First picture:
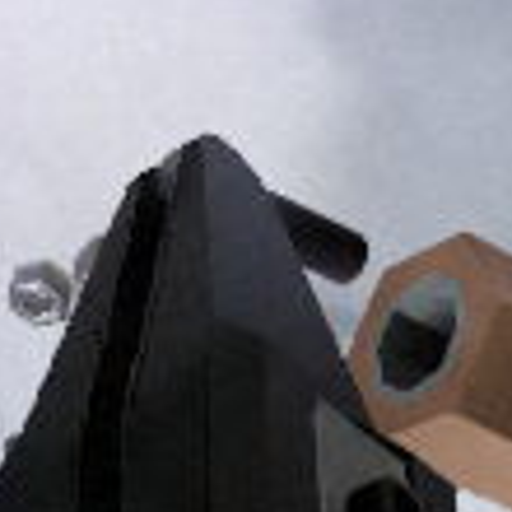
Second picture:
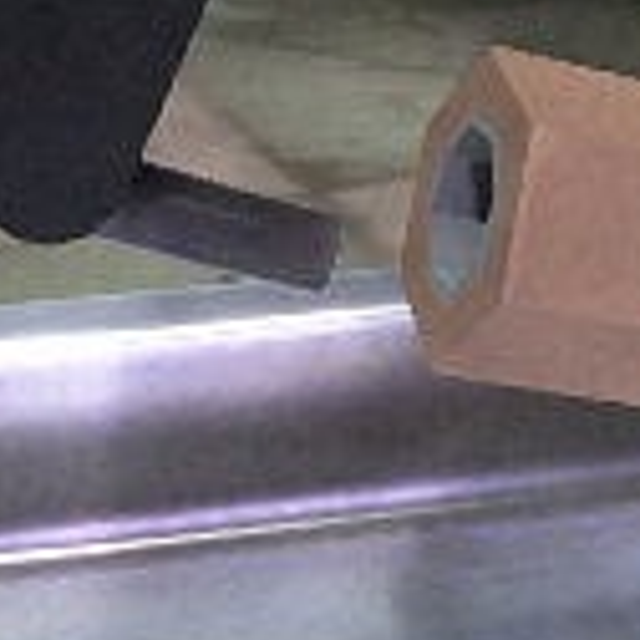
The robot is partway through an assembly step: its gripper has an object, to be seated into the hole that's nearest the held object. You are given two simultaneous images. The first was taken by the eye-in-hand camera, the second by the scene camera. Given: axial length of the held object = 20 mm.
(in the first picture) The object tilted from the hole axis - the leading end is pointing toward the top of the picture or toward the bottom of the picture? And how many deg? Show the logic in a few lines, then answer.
Leading end at (351, 260)
10 mm back along its center line: (262, 217)
If it were straight, that would be at (258, 213)
The difference has a component of 2.2 px toward the bottom of the picture
At about 12.29 px/mm, that's 2.2 / 12.29 = 0.2 mm
Its rear end leans asin(0.2 / 10) = 1° that way, so its leading end points toward the top of the picture
So: Up, 1°

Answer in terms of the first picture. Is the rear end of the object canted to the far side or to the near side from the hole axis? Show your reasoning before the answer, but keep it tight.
Leading end at (351, 260)
10 mm back along its center line: (262, 217)
If it were straight, that would be at (258, 213)
The difference has a component of 4.9 px to the near side
At about 6.27 px/mm, that's 4.9 / 6.27 = 0.8 mm
Its rear end leans asin(0.8 / 10) = 5° that way, so its leading end points to the far side
So: Near side

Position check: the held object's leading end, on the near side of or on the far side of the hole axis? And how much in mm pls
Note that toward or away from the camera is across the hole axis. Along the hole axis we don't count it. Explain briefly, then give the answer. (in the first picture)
The first picture: leading end at (351, 260), hole at (416, 337)
The second picture: leading end at (328, 256), hole at (460, 205)
Let g be the gap along the axis, d the offset away from the first picture's camera, and s the offset downward in the first picture
s ≈ -3.4 mm
In the first picture it looks 7.7 mm out along the axis: 0.81 g + 0.58 d + 0.01 s = 7.7
In the second picture it looks 4.5 mm across the axis (down is positive): 0.9 d - 0.43 s = 4.5
Solving: g = 7.1 mm, d = 3.4 mm
So: Far side, 3.4 mm
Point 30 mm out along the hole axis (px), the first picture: (130, 197)
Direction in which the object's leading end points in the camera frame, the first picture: [0.80, 0.35, 0.50]
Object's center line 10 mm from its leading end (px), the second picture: (168, 213)
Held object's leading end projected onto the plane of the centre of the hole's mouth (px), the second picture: (436, 276)
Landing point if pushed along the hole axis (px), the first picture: (413, 291)

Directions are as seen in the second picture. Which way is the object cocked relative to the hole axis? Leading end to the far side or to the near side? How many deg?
Near side, 1°

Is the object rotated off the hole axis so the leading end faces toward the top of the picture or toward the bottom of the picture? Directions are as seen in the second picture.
Down
